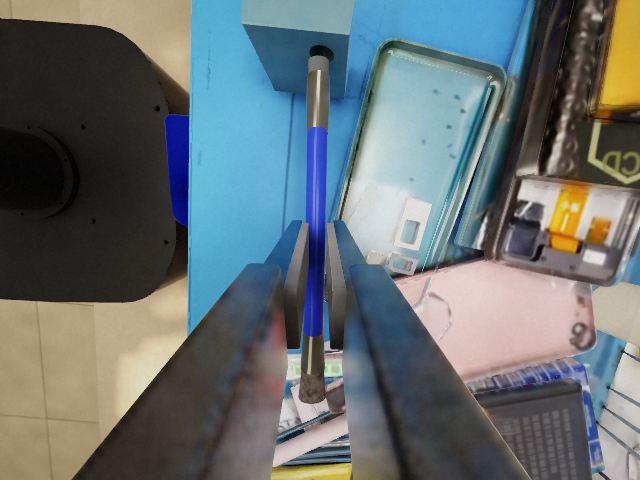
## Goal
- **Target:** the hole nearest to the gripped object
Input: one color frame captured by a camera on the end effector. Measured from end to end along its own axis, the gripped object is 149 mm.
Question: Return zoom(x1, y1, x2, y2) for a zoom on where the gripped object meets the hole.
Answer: zoom(230, 0, 410, 180)
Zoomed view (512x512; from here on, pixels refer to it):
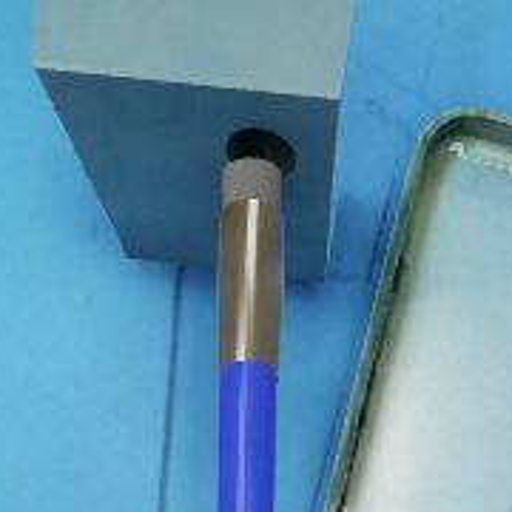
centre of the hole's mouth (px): (260, 155)
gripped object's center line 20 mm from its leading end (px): (249, 323)
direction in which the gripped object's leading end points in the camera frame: [0.02, -0.99, -0.10]
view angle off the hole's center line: 56 degrees

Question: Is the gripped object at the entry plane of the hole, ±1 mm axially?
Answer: no
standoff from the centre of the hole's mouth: 7.2 mm
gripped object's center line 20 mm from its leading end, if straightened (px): (232, 324)
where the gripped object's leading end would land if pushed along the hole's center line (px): (260, 118)

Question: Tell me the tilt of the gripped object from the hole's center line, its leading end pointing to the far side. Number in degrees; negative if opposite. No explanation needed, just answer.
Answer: 3

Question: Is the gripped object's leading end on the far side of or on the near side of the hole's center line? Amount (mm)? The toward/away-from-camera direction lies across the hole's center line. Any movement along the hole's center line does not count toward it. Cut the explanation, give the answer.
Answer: 6.6 mm to the near side

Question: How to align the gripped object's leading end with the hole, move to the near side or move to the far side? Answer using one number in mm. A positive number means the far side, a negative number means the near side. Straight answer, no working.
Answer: 6.6

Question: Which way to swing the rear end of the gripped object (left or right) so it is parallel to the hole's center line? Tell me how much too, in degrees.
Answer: 7 degrees left

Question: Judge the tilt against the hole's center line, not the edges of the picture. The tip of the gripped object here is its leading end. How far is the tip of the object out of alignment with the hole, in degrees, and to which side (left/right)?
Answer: 7 degrees, left

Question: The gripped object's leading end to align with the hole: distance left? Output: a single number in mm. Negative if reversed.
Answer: -0.8

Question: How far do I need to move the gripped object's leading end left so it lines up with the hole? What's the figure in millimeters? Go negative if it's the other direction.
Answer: -0.8
